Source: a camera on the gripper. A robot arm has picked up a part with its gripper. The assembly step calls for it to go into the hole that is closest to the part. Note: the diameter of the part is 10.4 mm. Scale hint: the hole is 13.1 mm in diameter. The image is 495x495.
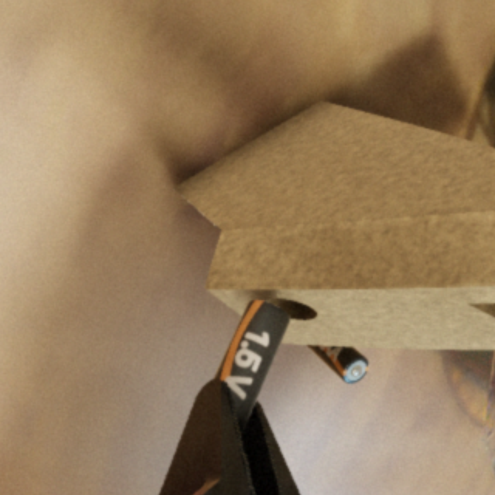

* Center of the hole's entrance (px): (290, 309)
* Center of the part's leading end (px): (270, 308)
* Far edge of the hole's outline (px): (287, 318)
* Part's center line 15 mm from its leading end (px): (244, 368)
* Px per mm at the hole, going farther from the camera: 1.4
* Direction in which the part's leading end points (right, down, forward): [0.39, -0.81, 0.43]
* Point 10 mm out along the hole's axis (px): (280, 349)
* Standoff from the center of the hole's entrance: 3 mm
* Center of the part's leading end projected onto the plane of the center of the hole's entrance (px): (273, 296)
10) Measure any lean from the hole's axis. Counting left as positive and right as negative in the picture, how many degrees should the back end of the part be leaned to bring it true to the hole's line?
-9°
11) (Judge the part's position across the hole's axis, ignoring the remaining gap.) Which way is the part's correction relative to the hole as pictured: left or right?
Right
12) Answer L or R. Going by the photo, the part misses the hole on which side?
L
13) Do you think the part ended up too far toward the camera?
Yes
